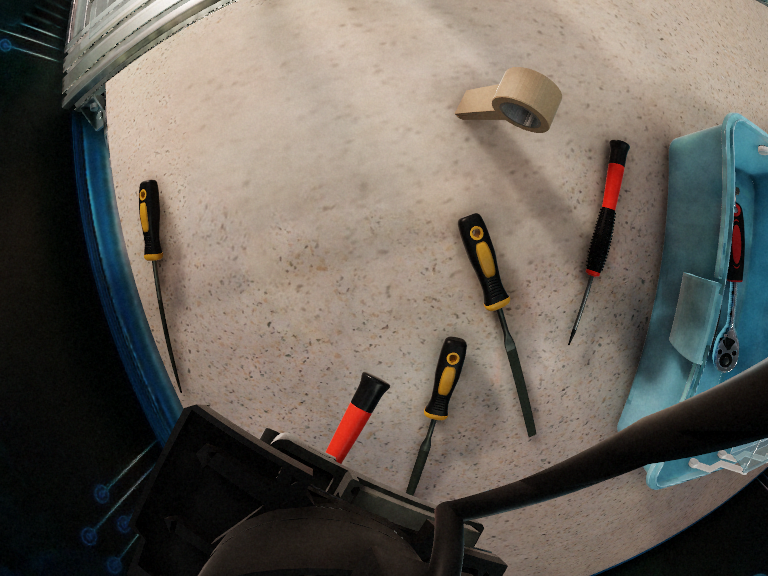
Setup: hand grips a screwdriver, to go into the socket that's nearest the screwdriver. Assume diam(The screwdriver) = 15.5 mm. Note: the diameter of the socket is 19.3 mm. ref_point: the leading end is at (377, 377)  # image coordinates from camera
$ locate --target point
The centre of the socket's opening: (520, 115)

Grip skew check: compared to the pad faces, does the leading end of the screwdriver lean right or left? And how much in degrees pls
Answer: Left, 1°

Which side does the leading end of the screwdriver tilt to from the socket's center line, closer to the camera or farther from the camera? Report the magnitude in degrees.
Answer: Farther, 23°

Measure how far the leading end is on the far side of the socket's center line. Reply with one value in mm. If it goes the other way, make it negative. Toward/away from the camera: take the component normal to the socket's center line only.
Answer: -11.5

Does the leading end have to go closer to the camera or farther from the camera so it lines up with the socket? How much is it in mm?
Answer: Farther, 11.5 mm

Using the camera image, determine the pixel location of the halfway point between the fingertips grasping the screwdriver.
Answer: (313, 492)

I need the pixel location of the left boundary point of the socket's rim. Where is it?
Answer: (502, 107)

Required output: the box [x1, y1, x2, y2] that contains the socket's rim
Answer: [502, 104, 538, 126]

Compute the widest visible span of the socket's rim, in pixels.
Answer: 39 px

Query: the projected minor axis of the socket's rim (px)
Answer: 15 px

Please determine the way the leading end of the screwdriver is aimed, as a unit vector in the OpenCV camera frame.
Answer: [0.46, -0.87, 0.19]

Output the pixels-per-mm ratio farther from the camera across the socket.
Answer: 0.8

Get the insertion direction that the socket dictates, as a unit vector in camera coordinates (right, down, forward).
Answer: [0.44, -0.87, -0.21]

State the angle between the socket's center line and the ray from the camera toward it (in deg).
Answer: 66°

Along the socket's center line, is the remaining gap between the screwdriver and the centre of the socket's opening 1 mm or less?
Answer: No

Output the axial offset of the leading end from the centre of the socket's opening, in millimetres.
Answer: 146.9 mm

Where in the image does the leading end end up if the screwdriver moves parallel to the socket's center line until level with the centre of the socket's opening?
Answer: (517, 103)
